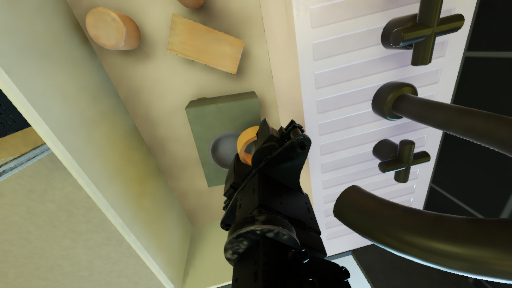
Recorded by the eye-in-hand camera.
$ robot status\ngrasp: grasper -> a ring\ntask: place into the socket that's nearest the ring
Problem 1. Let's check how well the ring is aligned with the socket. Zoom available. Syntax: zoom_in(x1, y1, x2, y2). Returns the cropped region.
zoom_in(180, 40, 310, 170)
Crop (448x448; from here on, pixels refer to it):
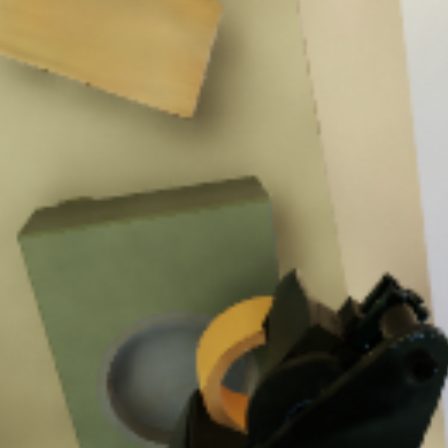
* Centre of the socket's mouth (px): (179, 386)
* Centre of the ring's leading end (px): (263, 354)
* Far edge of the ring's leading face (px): (268, 404)
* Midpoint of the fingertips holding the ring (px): (268, 361)
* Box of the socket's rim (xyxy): [107, 321, 249, 445]
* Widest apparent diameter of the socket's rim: 142 px
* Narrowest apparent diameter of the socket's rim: 124 px
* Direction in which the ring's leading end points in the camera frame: [-0.22, -0.59, 0.77]
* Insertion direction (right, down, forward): [-0.14, -0.44, 0.89]
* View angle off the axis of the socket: 28°
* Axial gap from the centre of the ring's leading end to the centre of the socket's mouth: 10.1 mm
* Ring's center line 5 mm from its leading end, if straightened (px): (265, 361)
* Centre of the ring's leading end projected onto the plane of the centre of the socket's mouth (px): (259, 340)

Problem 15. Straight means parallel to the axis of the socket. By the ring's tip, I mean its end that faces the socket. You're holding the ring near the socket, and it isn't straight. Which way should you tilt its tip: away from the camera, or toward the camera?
away

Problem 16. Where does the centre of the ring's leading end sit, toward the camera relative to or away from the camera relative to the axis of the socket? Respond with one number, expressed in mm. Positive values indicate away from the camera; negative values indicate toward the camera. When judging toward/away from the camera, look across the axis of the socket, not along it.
-11.0
